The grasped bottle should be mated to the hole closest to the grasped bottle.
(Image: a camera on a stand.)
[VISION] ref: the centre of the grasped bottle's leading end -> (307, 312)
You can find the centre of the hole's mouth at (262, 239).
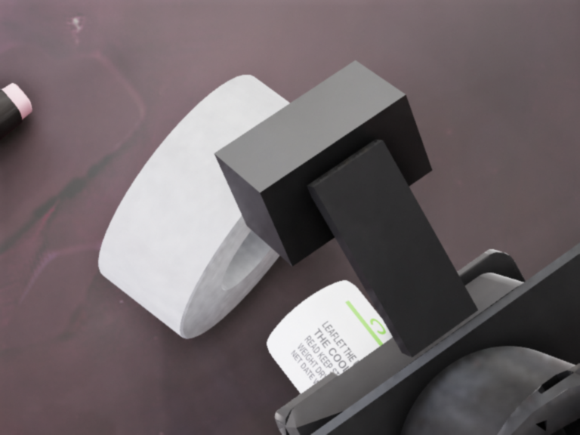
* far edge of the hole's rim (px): (271, 247)
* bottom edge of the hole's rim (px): (223, 289)
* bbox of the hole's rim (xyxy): [221, 187, 301, 290]
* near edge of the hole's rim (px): (251, 230)
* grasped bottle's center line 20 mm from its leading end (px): (346, 363)
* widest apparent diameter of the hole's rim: 127 px
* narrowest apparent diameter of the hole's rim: 27 px
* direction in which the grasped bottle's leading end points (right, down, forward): [-0.60, -0.75, 0.29]
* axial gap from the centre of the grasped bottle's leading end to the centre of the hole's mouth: 24.5 mm
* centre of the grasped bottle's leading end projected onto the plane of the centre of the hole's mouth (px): (244, 264)
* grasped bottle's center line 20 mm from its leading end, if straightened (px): (359, 351)
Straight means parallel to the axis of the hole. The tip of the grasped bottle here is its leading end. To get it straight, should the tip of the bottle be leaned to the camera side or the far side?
Lean it 5° to the camera side.
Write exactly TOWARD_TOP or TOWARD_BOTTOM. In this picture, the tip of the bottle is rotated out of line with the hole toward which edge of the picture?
TOWARD_TOP
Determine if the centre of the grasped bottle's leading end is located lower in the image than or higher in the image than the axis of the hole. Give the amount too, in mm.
lower, 9.5 mm
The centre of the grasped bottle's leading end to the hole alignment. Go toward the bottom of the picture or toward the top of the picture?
up
